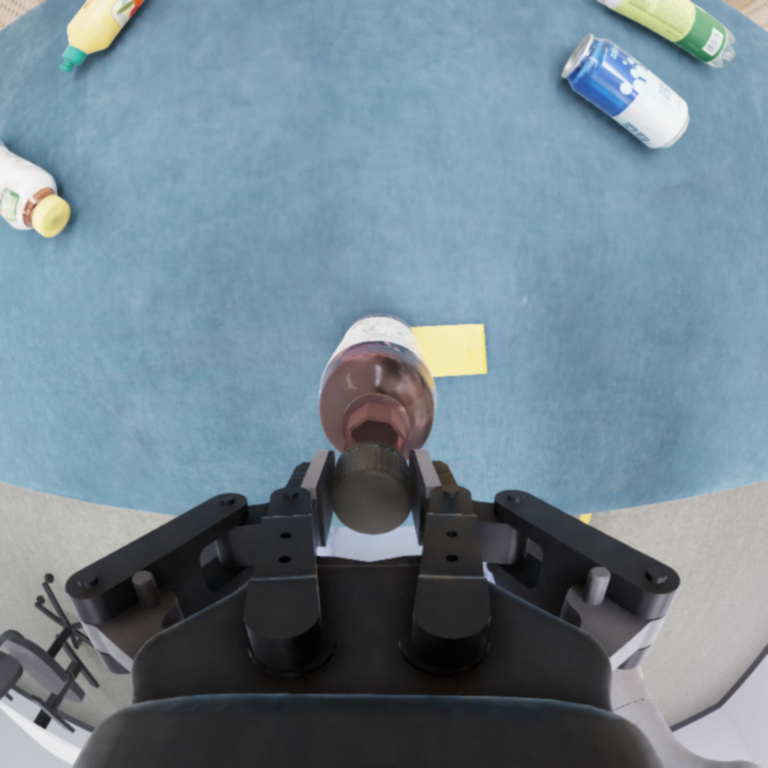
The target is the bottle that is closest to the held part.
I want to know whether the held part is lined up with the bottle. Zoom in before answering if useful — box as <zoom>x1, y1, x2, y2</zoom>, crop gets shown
<zoom>270, 370, 460, 560</zoom>
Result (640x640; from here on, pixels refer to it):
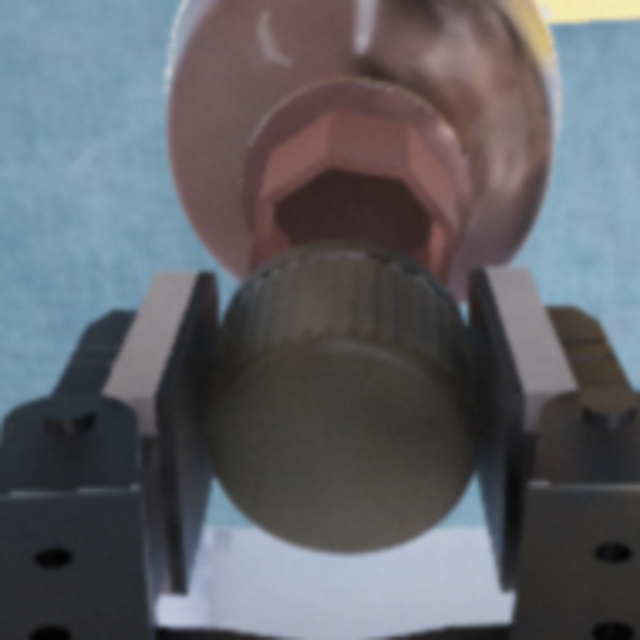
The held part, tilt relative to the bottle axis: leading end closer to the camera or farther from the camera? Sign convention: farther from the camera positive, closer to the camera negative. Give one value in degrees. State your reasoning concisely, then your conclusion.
Leading end at (344, 353)
10 mm back along its center line: (343, 403)
If it were straight, that would be at (342, 397)
The difference has a component of 5.8 px farther from the camera
At about 7.66 px/mm, that's 5.8 / 7.66 = 0.8 mm
Its rear end leans asin(0.8 / 10) = 5° that way, so its leading end points closer to the camera
=> -5
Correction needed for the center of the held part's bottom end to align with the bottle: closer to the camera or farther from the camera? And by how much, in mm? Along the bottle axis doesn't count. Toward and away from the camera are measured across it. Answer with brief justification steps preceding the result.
Leading end at (344, 353), bottle at (351, 254)
Gap along the axis ≈ 4.8 mm
Pushed straight on, it lands at (345, 334)
Its miss has a component of 80.5 px farther from the camera
Scale that way ≈ 7.49 px/mm
Offset = 80.5 / 7.49 = 10.7 mm
=> closer, 10.7 mm
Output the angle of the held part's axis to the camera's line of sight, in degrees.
34°
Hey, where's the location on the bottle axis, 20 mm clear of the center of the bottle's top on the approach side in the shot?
(348, 335)
